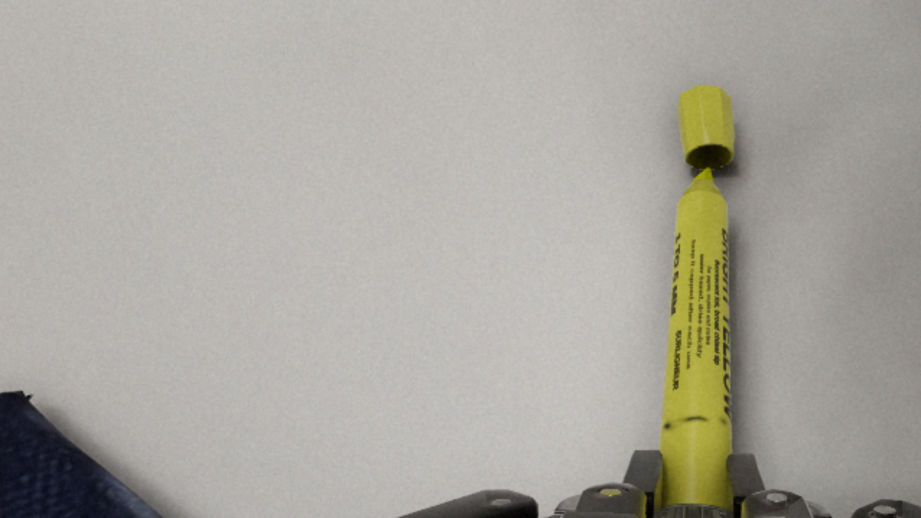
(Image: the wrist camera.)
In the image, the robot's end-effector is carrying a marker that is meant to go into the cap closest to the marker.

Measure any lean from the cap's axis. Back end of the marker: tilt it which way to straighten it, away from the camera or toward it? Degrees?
Away from the camera, 11°
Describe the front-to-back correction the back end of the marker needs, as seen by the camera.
Leaning away from the camera
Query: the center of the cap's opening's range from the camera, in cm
23.1 cm
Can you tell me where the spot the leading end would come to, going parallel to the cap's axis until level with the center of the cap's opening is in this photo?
[703, 158]
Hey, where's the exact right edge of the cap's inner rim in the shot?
[731, 155]
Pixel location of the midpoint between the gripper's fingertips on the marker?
[693, 494]
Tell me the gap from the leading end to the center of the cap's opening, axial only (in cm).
0.45
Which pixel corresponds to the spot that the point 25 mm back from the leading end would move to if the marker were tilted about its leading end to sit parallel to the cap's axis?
[711, 237]
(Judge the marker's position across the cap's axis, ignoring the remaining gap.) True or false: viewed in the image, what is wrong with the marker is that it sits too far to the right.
False
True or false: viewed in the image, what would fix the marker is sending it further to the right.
True
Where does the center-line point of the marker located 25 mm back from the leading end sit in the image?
[703, 229]
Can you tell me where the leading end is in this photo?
[704, 169]
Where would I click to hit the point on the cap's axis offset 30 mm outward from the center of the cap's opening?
[717, 238]
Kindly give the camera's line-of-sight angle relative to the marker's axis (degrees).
47
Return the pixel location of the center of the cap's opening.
[709, 157]
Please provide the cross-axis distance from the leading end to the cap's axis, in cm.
0.20
